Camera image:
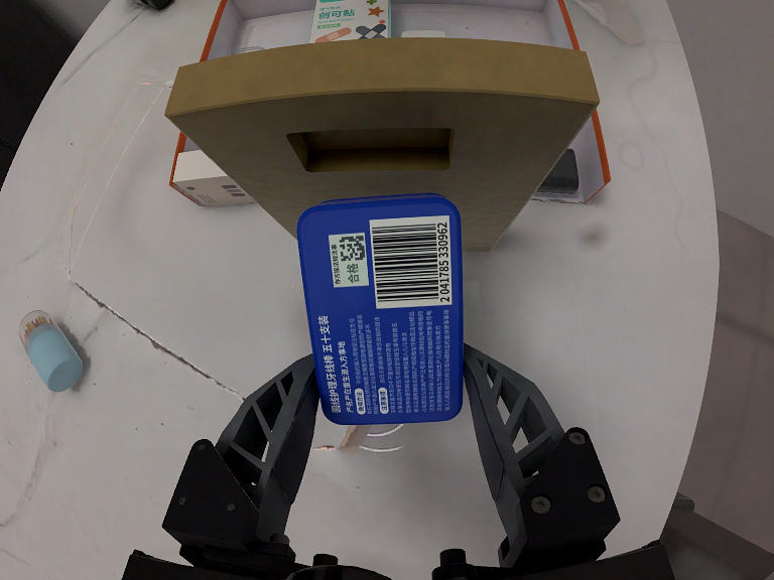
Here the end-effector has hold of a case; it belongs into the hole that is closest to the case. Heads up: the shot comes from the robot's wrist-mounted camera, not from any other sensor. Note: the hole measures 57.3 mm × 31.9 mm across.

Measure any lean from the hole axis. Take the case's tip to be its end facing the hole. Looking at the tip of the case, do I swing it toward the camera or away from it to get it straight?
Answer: Away
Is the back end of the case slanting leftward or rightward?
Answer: It slants rightward.
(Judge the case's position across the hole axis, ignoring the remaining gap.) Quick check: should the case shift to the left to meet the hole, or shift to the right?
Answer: It should shift to the left.
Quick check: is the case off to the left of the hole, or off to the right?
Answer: It's off to the right.
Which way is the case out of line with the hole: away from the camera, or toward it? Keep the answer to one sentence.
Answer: It is out of line away from the camera.
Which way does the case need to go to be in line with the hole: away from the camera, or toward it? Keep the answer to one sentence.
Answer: It needs to go toward the camera.
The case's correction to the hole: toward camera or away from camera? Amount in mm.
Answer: Toward camera, 6.9 mm.
